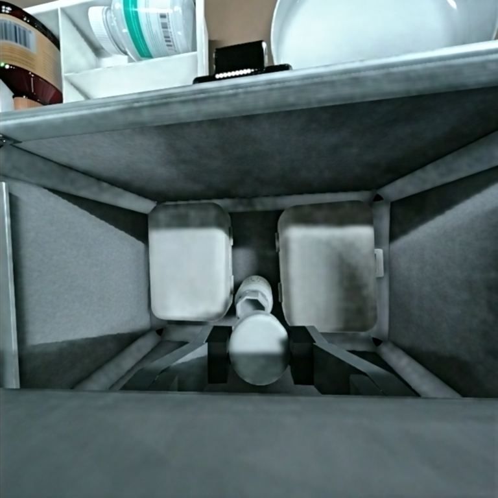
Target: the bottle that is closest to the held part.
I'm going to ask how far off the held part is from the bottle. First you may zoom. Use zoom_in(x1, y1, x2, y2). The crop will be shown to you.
zoom_in(180, 290, 310, 420)
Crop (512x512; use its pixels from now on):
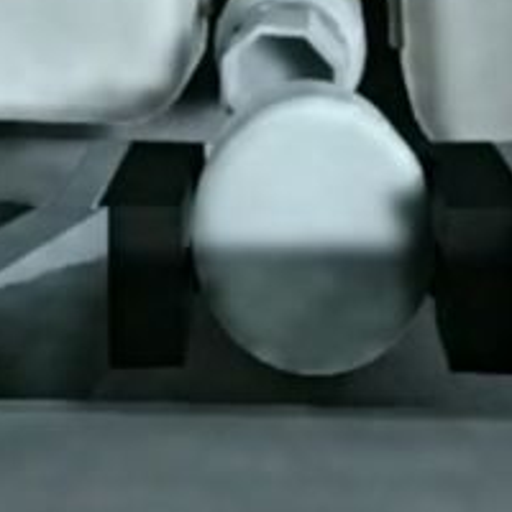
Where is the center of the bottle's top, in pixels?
(281, 86)
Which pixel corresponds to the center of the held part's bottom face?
(307, 190)
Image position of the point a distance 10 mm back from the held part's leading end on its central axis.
(312, 217)
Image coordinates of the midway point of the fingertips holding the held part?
(309, 186)
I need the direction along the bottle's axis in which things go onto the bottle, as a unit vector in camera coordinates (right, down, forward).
[0.11, -0.03, 0.99]
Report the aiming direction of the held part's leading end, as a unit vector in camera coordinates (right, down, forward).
[0.01, 0.24, 0.97]
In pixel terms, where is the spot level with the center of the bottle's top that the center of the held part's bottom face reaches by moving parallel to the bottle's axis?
(314, 103)
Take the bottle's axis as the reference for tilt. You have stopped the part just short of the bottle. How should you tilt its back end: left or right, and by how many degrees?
Left, 3.4°
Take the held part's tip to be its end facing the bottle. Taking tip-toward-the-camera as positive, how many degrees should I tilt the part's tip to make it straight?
16.3 degrees
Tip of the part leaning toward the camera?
No
